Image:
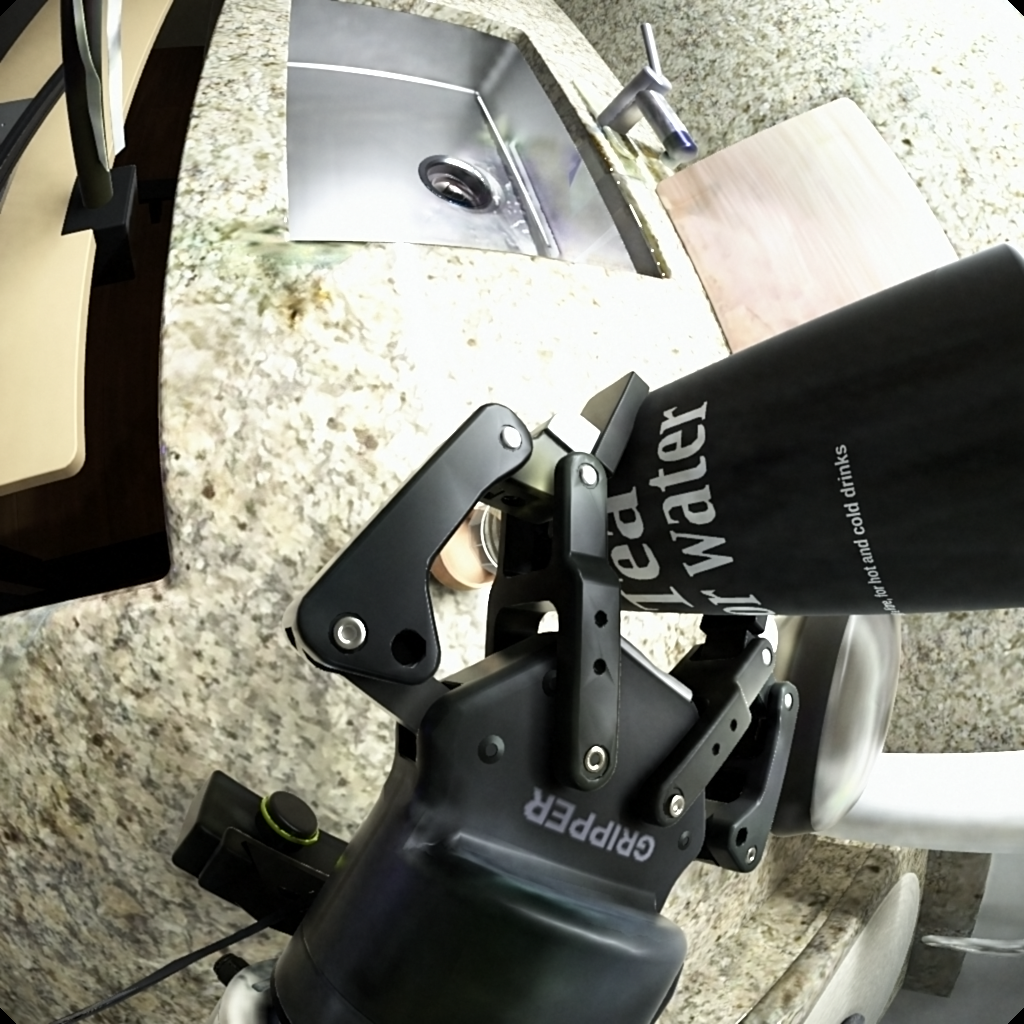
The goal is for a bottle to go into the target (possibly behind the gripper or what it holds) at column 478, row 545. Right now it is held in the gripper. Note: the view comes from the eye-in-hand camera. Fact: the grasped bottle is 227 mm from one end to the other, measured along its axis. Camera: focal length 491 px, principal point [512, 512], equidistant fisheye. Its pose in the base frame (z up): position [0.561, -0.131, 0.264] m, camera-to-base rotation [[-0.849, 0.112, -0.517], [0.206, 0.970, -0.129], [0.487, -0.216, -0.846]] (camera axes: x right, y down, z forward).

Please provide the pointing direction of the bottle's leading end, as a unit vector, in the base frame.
[-0.04, -0.08, -1.00]

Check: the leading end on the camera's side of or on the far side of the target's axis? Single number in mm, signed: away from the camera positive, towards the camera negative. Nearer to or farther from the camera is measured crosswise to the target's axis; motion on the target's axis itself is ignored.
0.7

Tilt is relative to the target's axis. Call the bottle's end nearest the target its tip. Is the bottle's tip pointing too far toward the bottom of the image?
No

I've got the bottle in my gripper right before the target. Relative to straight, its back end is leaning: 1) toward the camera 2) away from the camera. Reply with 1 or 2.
1

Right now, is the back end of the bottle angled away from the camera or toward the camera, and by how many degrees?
Toward the camera, 3 degrees

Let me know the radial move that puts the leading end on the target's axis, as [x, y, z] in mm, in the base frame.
[0.6, 0.3, 0.0]

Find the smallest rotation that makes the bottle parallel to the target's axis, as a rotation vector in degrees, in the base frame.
[5, -2, 0]
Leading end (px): [504, 535]
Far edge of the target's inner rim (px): [509, 534]
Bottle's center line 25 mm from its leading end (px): [529, 531]
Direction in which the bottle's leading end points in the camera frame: [-0.47, 0.13, 0.87]
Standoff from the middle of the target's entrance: 29.6 mm
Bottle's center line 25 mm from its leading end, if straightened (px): [530, 526]
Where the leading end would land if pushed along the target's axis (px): [479, 545]
